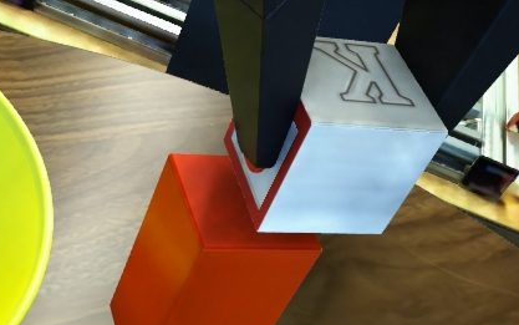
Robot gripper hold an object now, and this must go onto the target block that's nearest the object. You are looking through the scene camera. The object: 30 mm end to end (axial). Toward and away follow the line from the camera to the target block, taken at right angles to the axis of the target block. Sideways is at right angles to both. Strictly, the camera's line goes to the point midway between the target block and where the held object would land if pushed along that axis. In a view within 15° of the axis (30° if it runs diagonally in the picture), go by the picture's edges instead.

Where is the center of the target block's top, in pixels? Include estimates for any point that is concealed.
(245, 199)
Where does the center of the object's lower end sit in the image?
(299, 186)
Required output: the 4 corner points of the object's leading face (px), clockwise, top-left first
(222, 140), (337, 146), (381, 235), (256, 233)
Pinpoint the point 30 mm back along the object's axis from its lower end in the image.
(357, 80)
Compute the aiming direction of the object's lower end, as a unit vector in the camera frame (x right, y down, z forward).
[-0.23, 0.65, 0.73]
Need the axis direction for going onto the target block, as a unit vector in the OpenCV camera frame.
[-0.25, 0.63, 0.73]
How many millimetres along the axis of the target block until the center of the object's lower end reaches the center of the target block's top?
5.3 mm
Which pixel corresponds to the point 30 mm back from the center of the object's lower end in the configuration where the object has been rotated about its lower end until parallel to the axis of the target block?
(360, 82)
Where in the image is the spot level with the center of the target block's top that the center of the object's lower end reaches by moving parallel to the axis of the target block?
(290, 202)
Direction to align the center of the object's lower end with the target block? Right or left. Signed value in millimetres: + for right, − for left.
-9.2
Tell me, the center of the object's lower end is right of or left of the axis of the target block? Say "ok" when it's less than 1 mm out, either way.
right
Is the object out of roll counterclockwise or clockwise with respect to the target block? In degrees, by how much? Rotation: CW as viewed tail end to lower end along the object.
clockwise, 1°
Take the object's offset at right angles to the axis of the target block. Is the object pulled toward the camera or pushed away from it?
pushed
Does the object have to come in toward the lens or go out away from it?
in
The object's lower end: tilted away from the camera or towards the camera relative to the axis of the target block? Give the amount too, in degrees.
0°
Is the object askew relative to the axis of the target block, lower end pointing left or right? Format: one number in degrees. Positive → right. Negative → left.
1
